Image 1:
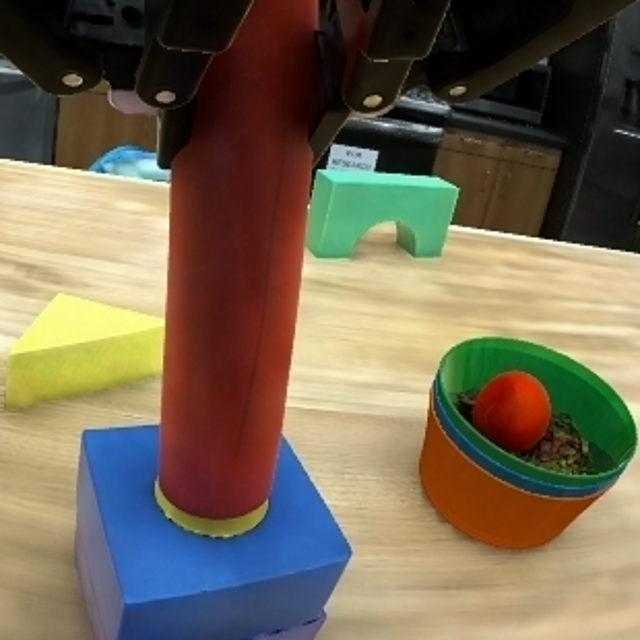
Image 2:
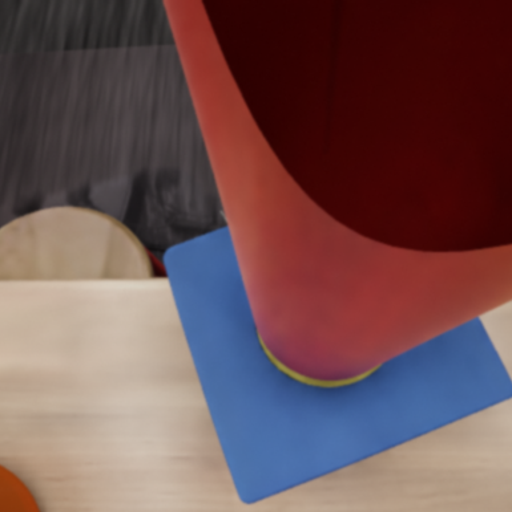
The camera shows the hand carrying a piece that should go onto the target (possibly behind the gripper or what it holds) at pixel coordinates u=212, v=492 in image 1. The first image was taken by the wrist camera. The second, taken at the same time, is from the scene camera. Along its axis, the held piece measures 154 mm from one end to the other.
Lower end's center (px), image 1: (214, 481)
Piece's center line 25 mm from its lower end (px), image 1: (221, 422)
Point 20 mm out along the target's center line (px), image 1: (224, 450)
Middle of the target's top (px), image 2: (326, 318)
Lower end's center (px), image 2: (327, 308)
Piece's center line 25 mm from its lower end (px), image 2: (349, 252)
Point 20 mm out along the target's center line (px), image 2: (330, 278)
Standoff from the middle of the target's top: 5.5 mm
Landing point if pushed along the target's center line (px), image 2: (327, 317)
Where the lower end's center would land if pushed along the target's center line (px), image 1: (211, 492)
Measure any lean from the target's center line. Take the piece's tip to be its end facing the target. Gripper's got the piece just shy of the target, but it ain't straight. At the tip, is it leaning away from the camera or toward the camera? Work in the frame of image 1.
Toward
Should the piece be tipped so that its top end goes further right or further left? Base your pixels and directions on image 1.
right
